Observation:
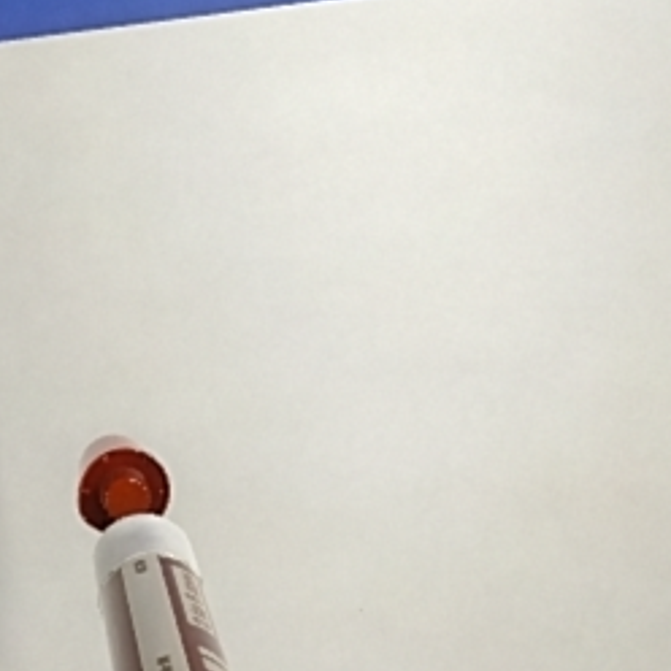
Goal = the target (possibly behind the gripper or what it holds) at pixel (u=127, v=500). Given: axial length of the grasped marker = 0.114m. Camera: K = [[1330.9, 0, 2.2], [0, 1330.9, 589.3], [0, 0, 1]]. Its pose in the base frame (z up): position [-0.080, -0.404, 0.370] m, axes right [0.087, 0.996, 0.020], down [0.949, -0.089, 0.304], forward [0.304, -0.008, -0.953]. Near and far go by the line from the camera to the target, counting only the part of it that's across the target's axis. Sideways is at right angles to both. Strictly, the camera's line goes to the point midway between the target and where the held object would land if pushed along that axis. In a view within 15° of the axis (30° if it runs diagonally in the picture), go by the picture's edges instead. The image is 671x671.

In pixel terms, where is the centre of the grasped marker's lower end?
[141, 559]
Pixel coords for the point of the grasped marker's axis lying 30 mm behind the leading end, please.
[161, 638]
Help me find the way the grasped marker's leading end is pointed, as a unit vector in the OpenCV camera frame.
[-0.01, -0.43, 0.90]
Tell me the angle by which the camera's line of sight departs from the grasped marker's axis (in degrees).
25°
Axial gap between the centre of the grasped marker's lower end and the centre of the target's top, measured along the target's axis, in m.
0.0234 m
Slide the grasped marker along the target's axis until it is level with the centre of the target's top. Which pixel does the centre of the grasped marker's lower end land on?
[127, 525]
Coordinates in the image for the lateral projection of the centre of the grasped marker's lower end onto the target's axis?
[142, 531]
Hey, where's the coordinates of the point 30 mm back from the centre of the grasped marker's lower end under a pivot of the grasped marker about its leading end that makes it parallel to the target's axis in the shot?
[164, 614]
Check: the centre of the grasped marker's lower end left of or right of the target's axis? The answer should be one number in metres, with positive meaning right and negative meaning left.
-0.0021
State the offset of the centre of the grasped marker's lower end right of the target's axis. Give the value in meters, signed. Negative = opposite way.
-0.0021
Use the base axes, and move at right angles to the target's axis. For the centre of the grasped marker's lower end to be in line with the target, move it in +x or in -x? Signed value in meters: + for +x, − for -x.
-0.0051
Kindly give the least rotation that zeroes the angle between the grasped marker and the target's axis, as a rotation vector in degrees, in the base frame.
[-1, -8, 0]
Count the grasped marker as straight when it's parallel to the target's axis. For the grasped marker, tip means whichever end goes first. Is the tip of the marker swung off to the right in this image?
Yes.
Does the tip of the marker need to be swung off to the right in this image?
No.
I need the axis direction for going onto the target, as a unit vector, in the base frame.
[0.00, 0.00, -1.00]
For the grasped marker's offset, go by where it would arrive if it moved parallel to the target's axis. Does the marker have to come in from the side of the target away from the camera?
Yes
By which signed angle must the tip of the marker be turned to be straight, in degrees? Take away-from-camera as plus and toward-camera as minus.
+7°
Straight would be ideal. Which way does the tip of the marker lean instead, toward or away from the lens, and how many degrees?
Toward the lens, 7°
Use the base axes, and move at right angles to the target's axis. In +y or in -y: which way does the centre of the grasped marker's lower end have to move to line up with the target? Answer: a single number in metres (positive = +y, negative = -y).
0.0004
